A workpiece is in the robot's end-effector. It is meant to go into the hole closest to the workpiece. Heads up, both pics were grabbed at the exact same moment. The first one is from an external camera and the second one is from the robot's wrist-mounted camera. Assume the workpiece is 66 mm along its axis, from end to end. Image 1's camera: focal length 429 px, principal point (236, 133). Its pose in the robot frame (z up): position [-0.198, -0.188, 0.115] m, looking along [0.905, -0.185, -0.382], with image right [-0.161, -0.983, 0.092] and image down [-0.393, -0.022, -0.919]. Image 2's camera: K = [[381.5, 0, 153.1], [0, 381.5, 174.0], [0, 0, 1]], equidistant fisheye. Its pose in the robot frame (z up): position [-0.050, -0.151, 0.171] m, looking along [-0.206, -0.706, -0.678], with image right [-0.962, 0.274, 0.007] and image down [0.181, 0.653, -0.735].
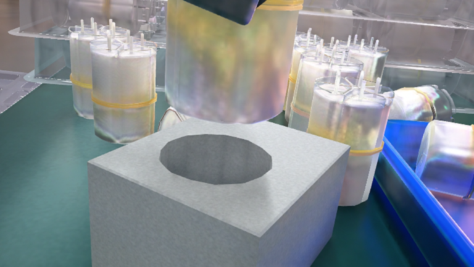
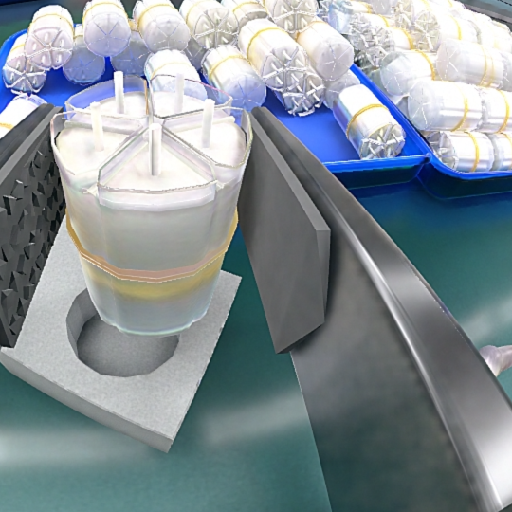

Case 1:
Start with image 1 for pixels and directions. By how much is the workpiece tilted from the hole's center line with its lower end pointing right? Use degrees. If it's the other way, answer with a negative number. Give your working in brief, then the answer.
Lower end at (223, 104)
20 mm back along its center line: (229, 43)
If it were straight, that would be at (229, 43)
The difference has a component of 0.6 px right
At about 3.26 px/mm, that's 0.6 / 3.26 = 0.2 mm
Its back end leans asin(0.2 / 20) = 1° that way, so its lower end points left
Answer: -1
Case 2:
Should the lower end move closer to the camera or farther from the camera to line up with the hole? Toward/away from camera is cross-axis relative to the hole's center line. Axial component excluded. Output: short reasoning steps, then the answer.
Image 1: lower end at (223, 104), hole at (216, 156)
Image 2: lower end at (151, 284), hole at (124, 322)
Let g be the gap along the axis, d the offset away from image 1's camera, and s the offset to the right in image 1
s ≈ 1.1 mm
In image 1 it looks 16.9 mm out along the axis: 0.9 g + 0.43 d = 16.9
In image 2 it looks 9.8 mm across the axis (right is positive): -1.0 d + 0.04 s = 9.8
Solving: g = 23.4 mm, d = -9.8 mm
Answer: farther
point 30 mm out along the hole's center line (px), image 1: (222, 76)
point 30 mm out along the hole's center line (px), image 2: (118, 279)
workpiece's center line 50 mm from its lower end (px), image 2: (151, 156)
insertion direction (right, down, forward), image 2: [-0.01, 0.74, 0.68]
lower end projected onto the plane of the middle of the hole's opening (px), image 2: (151, 317)
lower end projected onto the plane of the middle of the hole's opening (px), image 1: (218, 168)
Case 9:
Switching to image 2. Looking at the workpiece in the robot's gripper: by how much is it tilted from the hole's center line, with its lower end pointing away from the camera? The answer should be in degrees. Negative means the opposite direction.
-1
